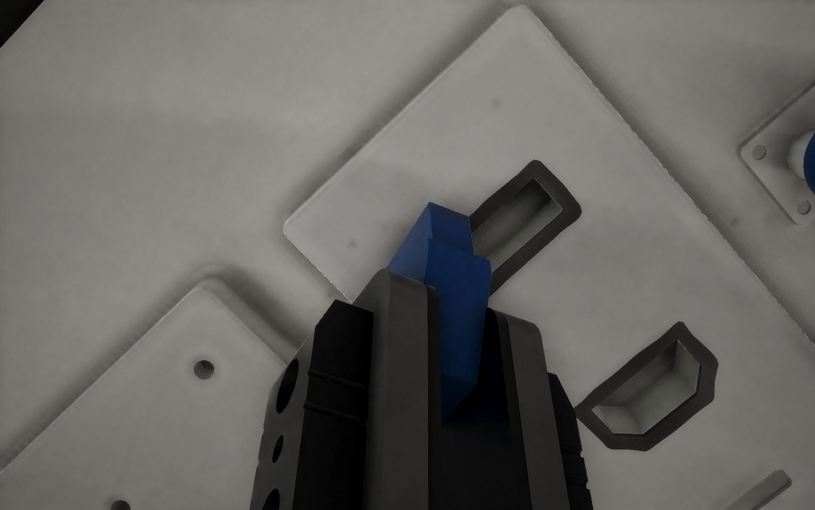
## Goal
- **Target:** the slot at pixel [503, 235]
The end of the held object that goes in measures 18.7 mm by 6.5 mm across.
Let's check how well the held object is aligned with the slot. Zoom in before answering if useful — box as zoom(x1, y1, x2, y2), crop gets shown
zoom(200, 30, 660, 490)
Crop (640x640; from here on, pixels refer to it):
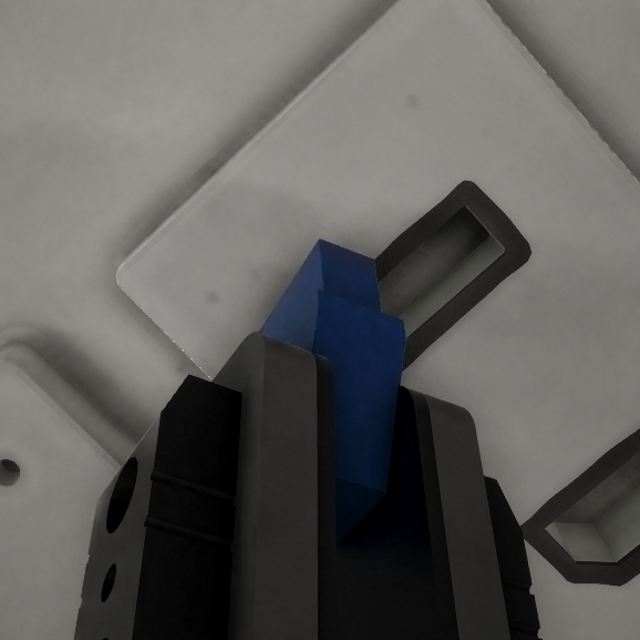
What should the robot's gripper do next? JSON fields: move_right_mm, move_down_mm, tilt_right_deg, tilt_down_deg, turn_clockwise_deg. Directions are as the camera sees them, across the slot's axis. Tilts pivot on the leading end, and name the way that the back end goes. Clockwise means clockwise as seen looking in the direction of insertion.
{"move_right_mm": 13.2, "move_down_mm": -1.1, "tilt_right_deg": -1, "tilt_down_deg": -29, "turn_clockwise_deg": 21}
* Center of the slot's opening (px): (422, 285)
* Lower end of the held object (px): (306, 309)
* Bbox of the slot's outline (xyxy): [336, 202, 509, 365]
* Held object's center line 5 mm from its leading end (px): (308, 341)
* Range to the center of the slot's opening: 12.1 cm
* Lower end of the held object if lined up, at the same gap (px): (429, 299)
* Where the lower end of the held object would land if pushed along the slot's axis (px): (305, 295)
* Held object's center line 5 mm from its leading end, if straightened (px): (307, 320)
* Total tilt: 29°
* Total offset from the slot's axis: 13 mm
